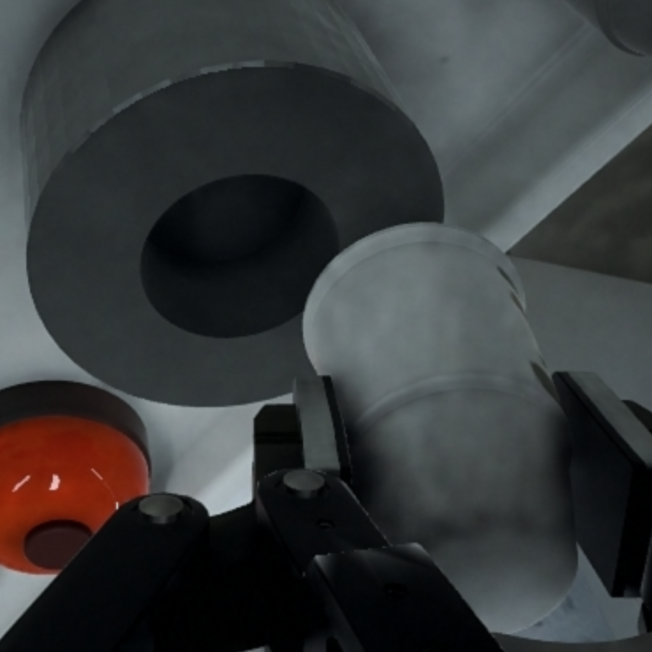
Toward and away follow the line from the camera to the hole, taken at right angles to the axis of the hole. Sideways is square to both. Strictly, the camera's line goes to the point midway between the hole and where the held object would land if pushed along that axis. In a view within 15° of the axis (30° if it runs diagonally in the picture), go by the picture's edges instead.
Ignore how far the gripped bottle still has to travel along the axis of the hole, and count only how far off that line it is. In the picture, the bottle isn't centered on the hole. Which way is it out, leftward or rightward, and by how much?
Rightward, 30 mm

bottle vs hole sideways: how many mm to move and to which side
30 mm, left

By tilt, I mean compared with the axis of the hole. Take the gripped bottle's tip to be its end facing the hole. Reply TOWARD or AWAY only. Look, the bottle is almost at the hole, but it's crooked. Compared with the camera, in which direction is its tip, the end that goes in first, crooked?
AWAY

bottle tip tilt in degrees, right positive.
7

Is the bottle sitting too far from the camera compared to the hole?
No

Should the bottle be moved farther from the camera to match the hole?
Yes

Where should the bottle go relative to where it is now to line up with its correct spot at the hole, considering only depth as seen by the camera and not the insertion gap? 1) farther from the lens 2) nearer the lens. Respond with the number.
1
